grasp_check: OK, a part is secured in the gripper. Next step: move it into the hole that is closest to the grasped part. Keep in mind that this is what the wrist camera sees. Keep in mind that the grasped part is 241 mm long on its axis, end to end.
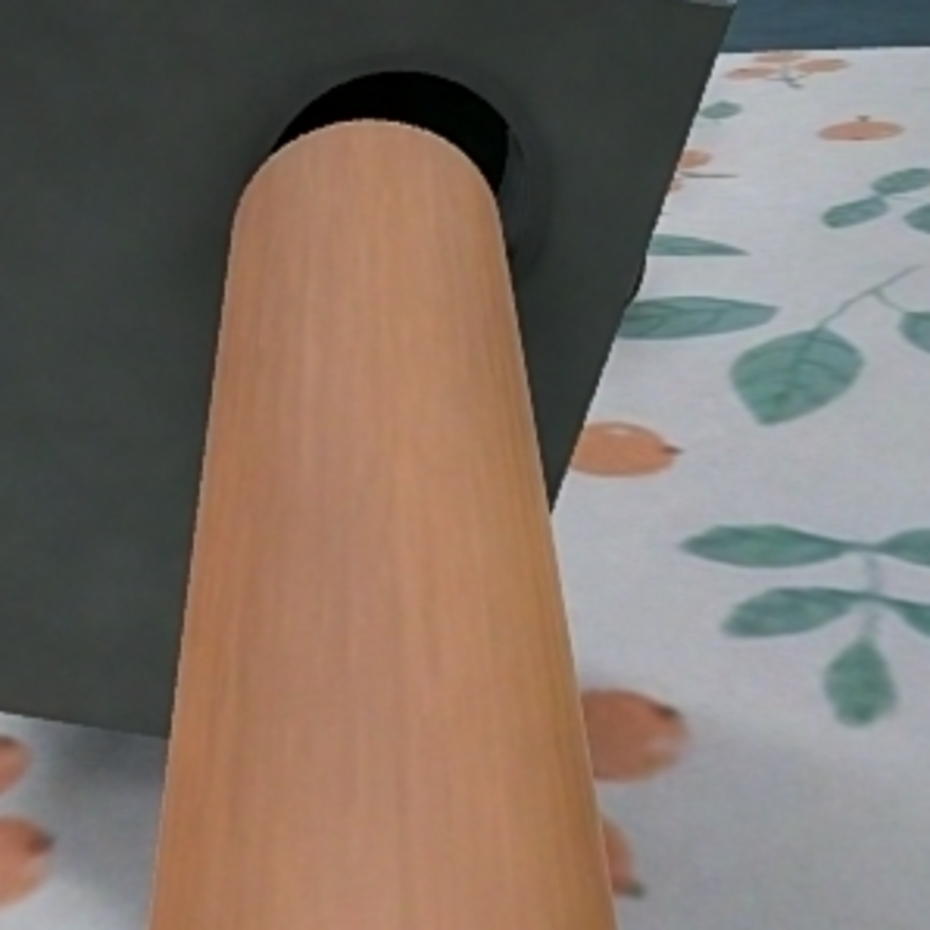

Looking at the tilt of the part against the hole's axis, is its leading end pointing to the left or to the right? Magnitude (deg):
right, 0.8 degrees

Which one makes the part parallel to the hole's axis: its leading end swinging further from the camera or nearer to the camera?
further

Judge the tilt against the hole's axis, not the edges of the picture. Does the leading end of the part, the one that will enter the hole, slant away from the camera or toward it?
toward
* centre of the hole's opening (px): (391, 212)
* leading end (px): (364, 239)
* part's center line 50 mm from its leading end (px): (370, 632)
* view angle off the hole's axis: 16.9 degrees
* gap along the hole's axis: 0.0082 m
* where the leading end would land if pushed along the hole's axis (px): (363, 214)
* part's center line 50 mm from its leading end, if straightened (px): (370, 491)
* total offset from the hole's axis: 0.0029 m
